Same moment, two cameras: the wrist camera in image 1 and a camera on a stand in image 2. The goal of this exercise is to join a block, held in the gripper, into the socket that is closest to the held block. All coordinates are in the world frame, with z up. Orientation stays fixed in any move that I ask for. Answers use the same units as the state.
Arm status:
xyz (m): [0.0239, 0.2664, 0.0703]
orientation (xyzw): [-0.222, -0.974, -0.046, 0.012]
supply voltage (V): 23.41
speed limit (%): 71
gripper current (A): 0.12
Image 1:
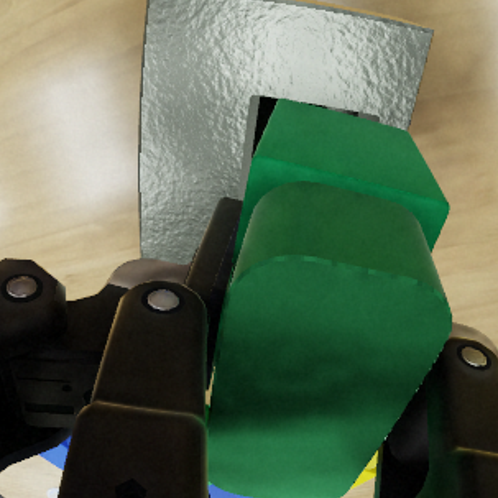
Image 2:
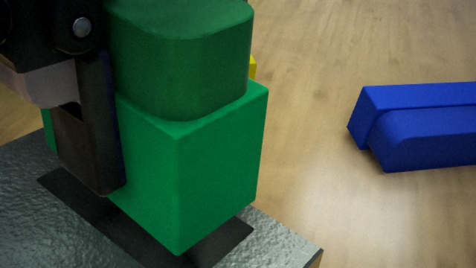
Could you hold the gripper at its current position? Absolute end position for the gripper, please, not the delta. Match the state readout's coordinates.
[0.0239, 0.2664, 0.0703]
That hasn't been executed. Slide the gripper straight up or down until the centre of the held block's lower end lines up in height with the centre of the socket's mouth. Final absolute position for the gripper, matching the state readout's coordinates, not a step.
[0.0239, 0.2664, 0.0607]
